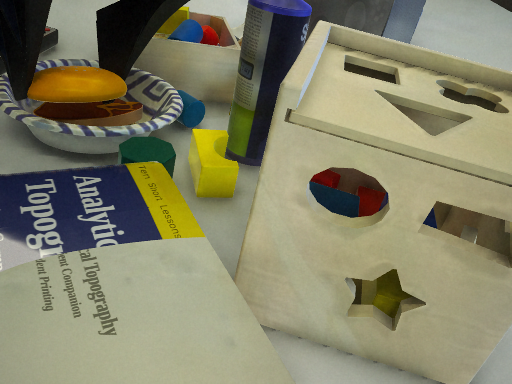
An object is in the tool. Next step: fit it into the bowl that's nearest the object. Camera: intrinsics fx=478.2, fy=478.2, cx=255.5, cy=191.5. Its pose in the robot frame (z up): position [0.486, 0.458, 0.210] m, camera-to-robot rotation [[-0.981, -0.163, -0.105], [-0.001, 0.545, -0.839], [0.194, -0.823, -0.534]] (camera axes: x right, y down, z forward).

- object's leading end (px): (76,95)
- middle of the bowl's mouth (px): (93,89)
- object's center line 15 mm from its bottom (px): (74,75)
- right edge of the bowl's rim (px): (172,95)
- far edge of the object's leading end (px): (78,88)
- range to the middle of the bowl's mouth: 43.6 cm
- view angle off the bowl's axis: 67 degrees
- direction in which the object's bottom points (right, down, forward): [-0.04, 0.94, 0.35]
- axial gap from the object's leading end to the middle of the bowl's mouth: 12.2 mm
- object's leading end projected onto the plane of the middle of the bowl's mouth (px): (76,110)

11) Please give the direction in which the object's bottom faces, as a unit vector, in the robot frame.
[-0.15, 0.22, -0.96]

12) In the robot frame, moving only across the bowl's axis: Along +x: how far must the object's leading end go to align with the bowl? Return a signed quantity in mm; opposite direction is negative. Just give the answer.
-0.4

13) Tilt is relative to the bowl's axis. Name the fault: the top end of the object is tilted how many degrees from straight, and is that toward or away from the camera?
15 degrees away from the camera

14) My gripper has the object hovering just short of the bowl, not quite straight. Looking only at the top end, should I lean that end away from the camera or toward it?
Toward the camera.

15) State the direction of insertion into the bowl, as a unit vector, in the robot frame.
[0.00, 0.00, -1.00]

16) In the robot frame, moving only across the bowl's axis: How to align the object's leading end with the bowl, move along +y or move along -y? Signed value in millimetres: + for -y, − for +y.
+43.2

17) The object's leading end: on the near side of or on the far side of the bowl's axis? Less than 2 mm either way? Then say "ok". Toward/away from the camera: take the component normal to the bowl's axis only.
near side

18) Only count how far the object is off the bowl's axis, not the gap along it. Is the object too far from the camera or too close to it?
Too close to the camera, by 41.4 mm.

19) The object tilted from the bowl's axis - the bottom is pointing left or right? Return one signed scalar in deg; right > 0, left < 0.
+5

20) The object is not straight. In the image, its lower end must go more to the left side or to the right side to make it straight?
left
